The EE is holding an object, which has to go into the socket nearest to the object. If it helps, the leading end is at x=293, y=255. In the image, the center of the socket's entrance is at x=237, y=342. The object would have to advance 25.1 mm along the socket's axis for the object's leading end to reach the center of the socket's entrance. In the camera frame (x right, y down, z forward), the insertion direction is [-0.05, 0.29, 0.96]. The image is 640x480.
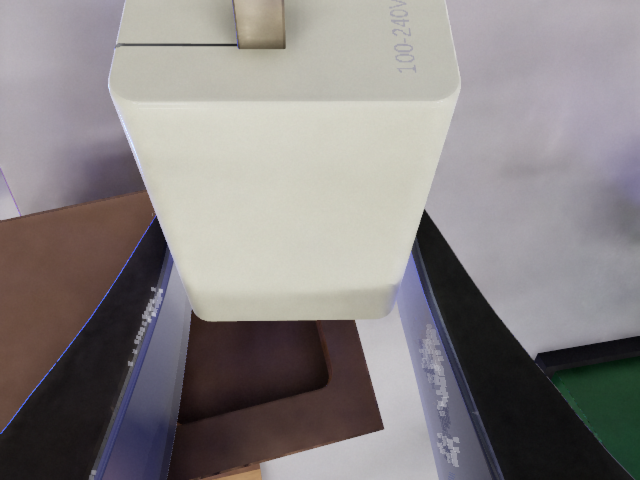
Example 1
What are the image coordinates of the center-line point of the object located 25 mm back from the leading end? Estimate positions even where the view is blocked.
x=291, y=191
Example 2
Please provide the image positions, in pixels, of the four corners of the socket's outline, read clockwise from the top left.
x=139, y=301, x=306, y=263, x=337, y=384, x=162, y=429
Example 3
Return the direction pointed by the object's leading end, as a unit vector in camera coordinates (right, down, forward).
[-0.02, 0.51, 0.86]
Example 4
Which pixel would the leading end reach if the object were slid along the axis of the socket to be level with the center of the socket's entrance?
x=292, y=280
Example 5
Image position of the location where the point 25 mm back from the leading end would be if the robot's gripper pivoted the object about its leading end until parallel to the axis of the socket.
x=294, y=219
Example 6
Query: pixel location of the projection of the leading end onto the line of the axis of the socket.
x=227, y=327
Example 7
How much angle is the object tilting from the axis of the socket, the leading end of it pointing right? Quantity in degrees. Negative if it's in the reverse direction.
1
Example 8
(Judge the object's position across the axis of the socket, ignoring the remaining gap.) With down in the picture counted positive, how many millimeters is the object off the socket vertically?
-16.5 mm
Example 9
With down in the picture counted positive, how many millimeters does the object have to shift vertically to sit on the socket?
16.5 mm
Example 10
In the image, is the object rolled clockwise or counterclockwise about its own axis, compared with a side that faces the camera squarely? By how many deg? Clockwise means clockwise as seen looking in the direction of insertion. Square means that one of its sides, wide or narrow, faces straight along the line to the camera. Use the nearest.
1° clockwise
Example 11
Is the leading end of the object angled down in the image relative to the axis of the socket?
Yes
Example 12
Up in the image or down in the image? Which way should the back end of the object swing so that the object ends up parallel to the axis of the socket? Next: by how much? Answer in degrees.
14° down
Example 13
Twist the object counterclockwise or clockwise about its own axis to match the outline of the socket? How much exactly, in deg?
13° counterclockwise
